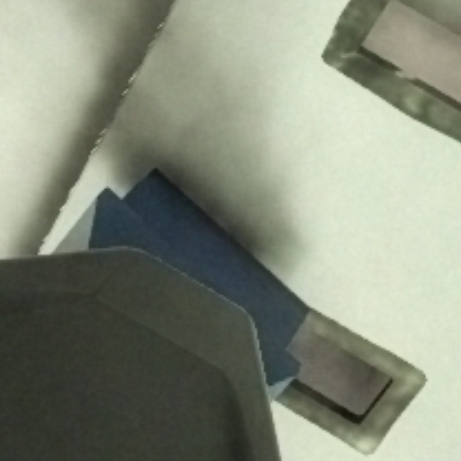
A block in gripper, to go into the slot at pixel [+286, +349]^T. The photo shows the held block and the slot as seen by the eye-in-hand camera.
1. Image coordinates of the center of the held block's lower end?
(211, 261)
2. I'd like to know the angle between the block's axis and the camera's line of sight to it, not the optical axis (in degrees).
31.0
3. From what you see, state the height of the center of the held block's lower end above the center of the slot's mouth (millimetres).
3.2
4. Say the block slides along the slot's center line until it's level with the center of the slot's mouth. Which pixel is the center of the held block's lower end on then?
(222, 238)
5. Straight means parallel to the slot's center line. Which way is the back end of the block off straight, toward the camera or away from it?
Toward the camera, by 13.2°.
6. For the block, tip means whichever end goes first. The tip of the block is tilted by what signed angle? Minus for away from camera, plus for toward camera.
-13.2°
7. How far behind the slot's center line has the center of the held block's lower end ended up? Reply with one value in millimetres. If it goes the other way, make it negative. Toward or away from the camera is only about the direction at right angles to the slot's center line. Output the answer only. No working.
-9.2
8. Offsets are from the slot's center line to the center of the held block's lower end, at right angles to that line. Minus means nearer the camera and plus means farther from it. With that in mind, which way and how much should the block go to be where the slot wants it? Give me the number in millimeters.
+9.2 mm
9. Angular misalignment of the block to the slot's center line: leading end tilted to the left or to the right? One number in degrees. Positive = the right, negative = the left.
7.1
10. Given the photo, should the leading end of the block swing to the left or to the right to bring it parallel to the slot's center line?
left
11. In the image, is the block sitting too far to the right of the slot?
No
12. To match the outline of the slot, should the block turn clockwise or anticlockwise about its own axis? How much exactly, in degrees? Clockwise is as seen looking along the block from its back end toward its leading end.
7.2° anticlockwise
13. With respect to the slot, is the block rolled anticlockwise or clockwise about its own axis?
clockwise
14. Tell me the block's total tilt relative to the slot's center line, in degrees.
15.0
